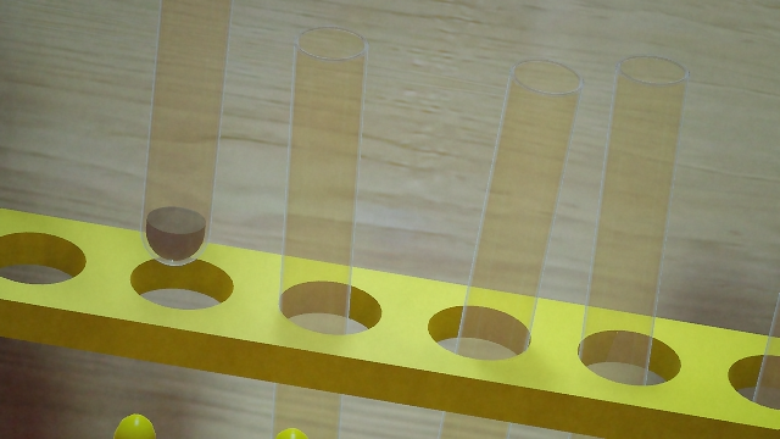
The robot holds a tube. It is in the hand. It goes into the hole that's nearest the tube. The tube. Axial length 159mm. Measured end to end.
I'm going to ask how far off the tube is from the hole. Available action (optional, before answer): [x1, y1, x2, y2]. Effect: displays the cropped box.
[0, 30, 370, 400]
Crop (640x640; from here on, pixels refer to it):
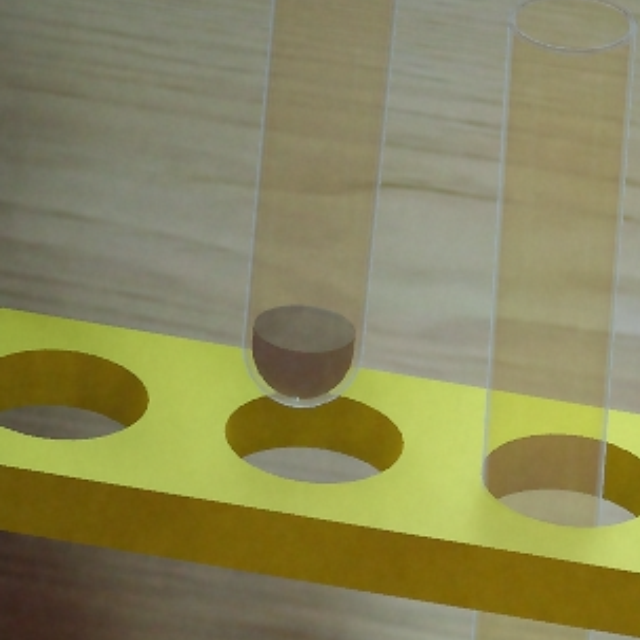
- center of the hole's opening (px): (314, 437)
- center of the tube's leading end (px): (298, 400)
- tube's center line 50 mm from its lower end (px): (332, 31)
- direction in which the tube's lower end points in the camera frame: [-0.11, 0.89, 0.45]
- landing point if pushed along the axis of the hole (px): (295, 426)

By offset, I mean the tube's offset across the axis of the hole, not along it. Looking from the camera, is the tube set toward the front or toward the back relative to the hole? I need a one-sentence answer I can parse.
It is set toward the back.

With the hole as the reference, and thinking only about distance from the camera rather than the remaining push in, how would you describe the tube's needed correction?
Closer to the camera

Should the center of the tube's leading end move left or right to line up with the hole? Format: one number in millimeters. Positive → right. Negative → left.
+2.4

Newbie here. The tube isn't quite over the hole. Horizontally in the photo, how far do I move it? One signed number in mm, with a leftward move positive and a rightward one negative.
-2.4 mm

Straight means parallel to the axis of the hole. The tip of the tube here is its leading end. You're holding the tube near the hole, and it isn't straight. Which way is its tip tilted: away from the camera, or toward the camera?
toward

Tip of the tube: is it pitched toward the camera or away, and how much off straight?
Toward, 2.1°
